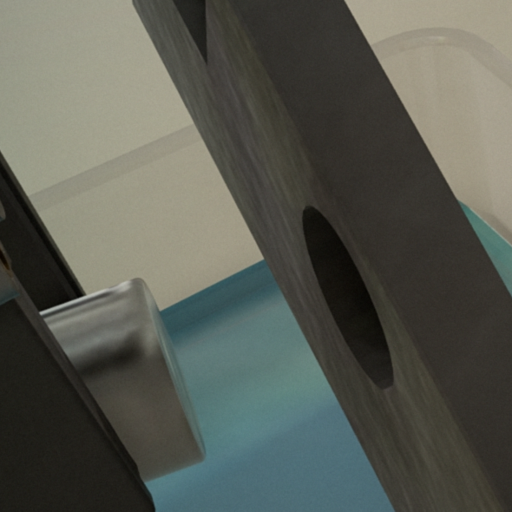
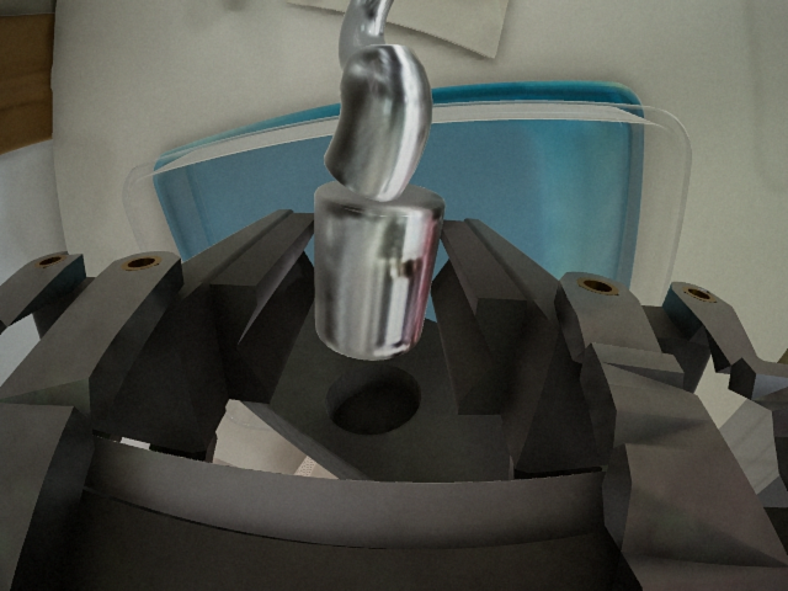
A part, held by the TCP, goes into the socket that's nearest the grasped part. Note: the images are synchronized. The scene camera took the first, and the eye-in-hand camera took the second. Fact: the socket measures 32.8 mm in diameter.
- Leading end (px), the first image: (175, 368)
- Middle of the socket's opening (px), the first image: (346, 298)
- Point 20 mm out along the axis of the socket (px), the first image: (234, 348)
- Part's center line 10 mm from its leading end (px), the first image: (115, 389)
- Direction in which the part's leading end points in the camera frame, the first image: [0.94, -0.33, 0.06]
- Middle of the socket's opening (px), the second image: (372, 396)
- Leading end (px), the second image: (368, 327)
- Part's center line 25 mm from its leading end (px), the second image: (375, 248)
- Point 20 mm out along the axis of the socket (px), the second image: (364, 353)
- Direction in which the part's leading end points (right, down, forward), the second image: [-0.11, 0.86, 0.50]
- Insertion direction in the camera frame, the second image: [0.08, 0.84, 0.54]
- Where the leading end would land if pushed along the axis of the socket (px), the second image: (379, 395)
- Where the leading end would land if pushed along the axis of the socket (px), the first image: (341, 293)
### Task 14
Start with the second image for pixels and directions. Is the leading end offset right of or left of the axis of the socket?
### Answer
Right
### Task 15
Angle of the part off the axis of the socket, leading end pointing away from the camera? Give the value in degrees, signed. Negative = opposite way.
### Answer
0
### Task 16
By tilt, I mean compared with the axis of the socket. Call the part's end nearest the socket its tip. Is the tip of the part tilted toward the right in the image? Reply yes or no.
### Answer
no
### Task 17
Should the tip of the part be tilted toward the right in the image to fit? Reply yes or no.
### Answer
yes
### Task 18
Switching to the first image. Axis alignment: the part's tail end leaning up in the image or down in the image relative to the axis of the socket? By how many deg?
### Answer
4° up
